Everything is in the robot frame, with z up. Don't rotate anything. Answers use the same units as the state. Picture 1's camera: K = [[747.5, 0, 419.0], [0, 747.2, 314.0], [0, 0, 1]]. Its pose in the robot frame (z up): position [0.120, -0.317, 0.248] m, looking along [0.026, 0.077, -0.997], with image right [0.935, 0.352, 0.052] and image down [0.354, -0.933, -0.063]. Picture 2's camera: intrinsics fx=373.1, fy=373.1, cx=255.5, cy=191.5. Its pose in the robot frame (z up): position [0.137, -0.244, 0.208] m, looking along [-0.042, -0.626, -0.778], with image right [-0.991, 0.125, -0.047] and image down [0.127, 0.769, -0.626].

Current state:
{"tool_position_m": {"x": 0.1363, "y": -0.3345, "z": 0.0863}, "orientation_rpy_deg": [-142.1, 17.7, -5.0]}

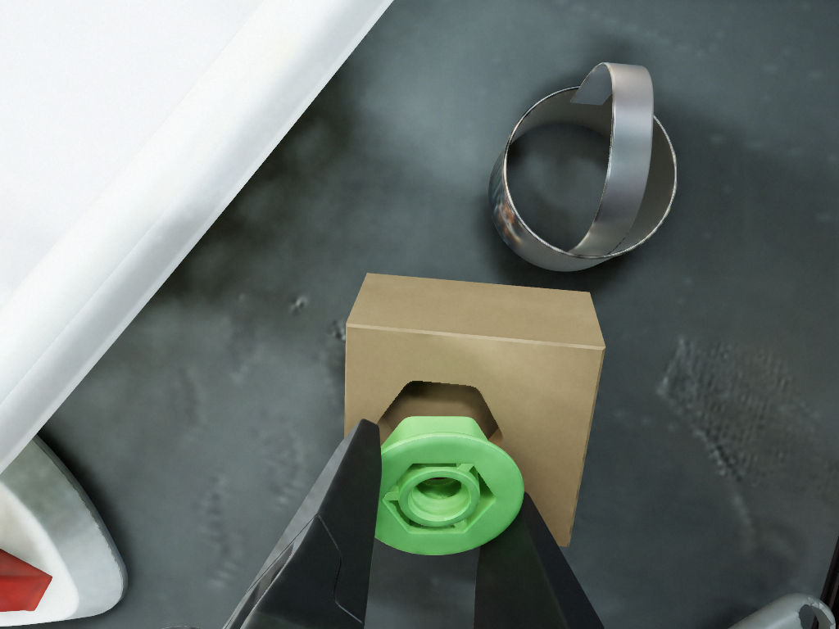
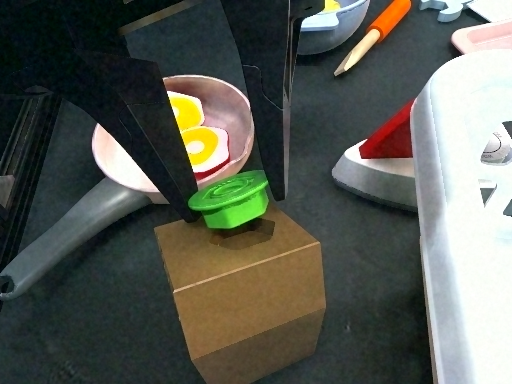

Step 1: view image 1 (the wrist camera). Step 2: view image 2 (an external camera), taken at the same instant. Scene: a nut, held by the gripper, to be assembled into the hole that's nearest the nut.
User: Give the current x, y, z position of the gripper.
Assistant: {"x": 0.1363, "y": -0.3345, "z": 0.0863}
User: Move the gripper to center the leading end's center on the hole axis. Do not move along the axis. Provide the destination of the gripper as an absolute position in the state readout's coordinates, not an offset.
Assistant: {"x": 0.1360, "y": -0.3330, "z": 0.0871}
